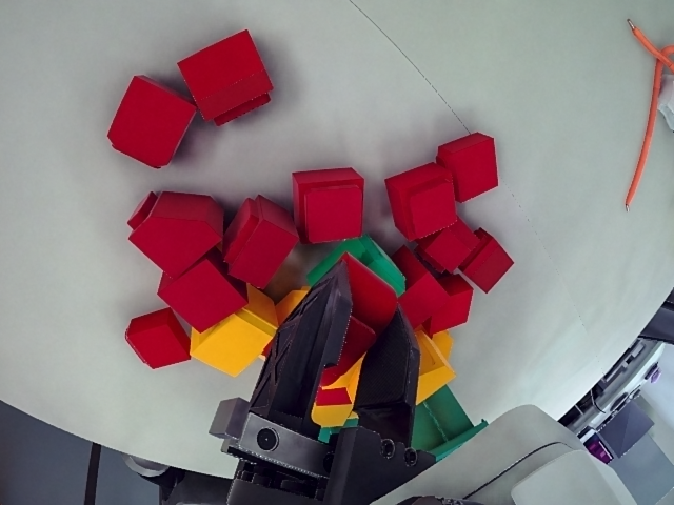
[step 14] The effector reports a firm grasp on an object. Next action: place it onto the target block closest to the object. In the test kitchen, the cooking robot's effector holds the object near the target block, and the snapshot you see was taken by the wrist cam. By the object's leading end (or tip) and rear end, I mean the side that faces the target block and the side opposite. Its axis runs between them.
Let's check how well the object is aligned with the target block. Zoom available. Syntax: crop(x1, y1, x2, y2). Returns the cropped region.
crop(150, 175, 480, 505)
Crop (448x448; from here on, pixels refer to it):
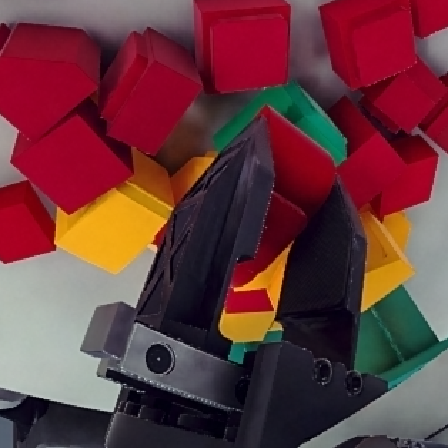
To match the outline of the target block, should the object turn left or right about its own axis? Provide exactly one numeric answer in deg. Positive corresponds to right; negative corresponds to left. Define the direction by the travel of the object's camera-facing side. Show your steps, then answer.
Across its leading end, its midline runs from [188, 255] to [298, 129]
Matched to the target block, that would run from [181, 251] to [305, 134]
So it's rolled about 6° left
Final answer: 6
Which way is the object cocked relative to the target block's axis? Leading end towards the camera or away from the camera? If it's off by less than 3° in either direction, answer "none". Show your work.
Leading end at [241, 195]
10 mm back along its center line: [246, 210]
If it were straight, that would be at [248, 214]
The difference has a component of 4.4 px towards the camera
At about 2.03 px/mm, that's 4.4 / 2.03 = 2.2 mm
Its rear end leans asin(2.2 / 10) = 13° that way, so its leading end points away from the camera
Final answer: away
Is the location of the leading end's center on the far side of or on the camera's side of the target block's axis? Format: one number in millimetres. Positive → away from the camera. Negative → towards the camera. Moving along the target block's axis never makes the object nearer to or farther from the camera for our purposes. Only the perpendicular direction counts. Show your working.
Leading end at [241, 195], target block at [290, 168]
Gap along the axis ≈ 11.3 mm
Pushed straight on, it lands at [233, 176]
Its miss has a component of 17.3 px towards the camera
Scale that way ≈ 1.92 px/mm
Offset = 17.3 / 1.92 = 9.0 mm
Final answer: -9.0
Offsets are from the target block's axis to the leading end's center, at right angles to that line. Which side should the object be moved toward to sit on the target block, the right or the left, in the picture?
right
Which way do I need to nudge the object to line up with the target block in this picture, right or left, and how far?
Right, 21.2 mm
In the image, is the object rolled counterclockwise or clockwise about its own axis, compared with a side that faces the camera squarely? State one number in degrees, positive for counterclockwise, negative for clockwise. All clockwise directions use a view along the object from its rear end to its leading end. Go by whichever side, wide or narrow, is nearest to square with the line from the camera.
31
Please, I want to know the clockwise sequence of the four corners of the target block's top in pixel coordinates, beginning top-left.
[228, 180], [305, 113], [348, 156], [277, 215]
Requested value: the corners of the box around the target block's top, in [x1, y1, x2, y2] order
[228, 113, 348, 215]
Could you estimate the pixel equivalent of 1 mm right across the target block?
2.6
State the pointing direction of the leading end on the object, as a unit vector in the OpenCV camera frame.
[-0.22, -0.31, 0.93]
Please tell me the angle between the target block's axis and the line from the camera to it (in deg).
44°
